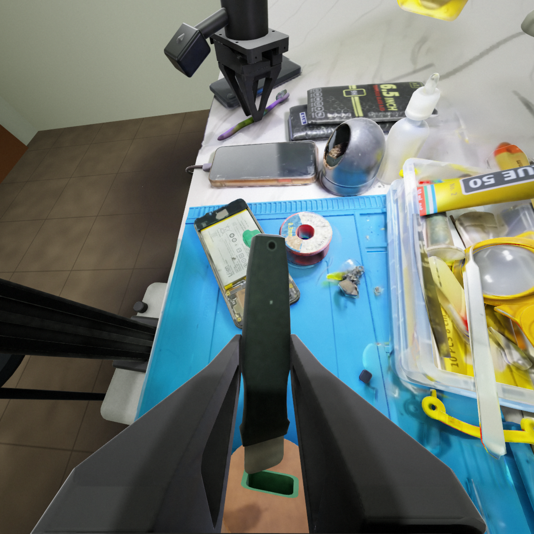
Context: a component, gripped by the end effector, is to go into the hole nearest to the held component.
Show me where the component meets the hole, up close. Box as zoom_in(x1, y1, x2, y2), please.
zoom_in(140, 244, 430, 534)
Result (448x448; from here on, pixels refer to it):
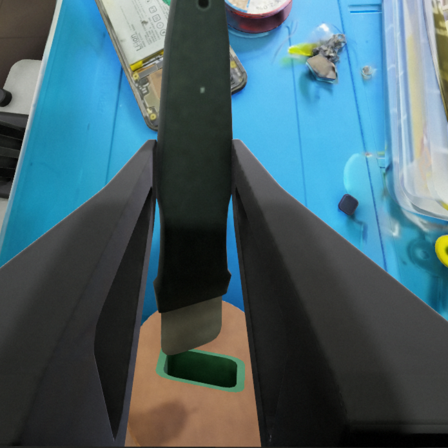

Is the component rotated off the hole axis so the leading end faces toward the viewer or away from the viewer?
toward

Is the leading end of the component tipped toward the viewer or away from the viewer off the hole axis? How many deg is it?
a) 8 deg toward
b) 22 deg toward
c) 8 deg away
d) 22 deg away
a

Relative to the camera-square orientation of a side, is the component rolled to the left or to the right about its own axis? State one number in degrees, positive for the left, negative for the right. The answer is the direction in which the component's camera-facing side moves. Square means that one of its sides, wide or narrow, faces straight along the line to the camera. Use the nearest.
-22

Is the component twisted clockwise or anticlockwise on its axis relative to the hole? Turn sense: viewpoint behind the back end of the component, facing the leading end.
anticlockwise

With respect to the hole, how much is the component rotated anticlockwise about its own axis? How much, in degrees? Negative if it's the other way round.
31

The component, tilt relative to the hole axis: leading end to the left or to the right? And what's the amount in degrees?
0 deg

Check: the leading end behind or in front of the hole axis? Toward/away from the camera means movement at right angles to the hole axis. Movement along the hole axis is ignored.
in front

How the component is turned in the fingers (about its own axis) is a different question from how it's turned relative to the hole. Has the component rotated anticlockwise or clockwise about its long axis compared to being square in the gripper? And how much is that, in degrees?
anticlockwise, 21 deg

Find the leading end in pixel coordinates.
[191, 348]

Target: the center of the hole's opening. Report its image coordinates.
[200, 367]

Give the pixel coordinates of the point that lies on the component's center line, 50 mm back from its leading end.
[194, 197]

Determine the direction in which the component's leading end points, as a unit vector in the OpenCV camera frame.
[-0.02, 1.00, 0.00]

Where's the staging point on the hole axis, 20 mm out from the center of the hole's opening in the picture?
[201, 320]

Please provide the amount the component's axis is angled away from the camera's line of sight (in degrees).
47 deg

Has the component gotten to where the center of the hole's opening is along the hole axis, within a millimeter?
no

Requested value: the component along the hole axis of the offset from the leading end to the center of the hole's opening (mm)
21 mm

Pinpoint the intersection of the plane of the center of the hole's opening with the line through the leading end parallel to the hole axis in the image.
[191, 402]

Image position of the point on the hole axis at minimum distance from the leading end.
[201, 317]
